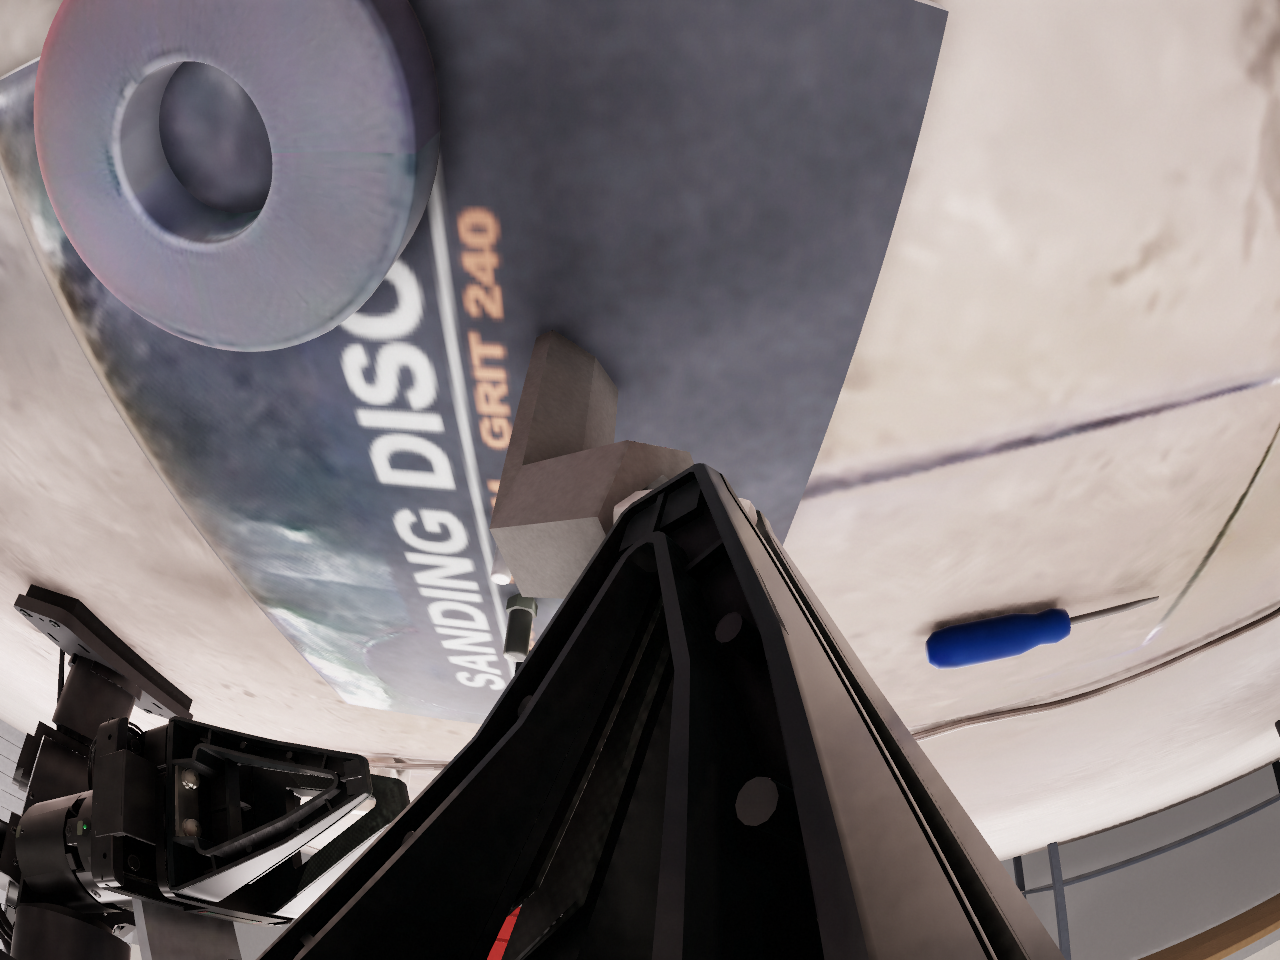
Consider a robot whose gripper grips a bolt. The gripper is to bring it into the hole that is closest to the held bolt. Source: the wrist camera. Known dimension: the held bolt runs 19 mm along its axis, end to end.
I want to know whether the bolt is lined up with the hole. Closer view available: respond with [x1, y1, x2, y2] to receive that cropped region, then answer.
[510, 410, 710, 610]
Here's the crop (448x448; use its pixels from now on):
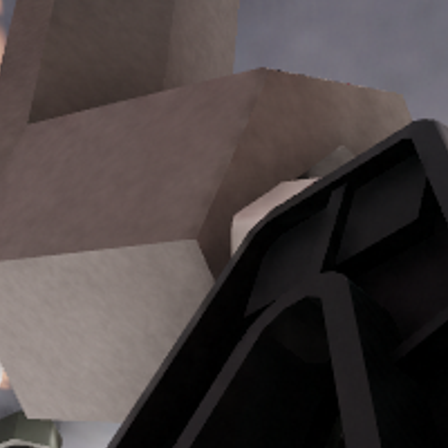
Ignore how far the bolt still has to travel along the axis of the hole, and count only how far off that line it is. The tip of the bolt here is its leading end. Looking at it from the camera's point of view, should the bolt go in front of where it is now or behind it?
behind
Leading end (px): [276, 261]
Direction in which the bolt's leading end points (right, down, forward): [-0.70, 0.10, 0.71]
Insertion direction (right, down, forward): [-0.71, 0.12, 0.70]
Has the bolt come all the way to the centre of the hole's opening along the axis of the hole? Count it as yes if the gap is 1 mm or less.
Yes
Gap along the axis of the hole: 0.3 mm
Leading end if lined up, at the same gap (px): [347, 249]
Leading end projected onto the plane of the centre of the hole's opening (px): [273, 262]
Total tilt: 2 degrees
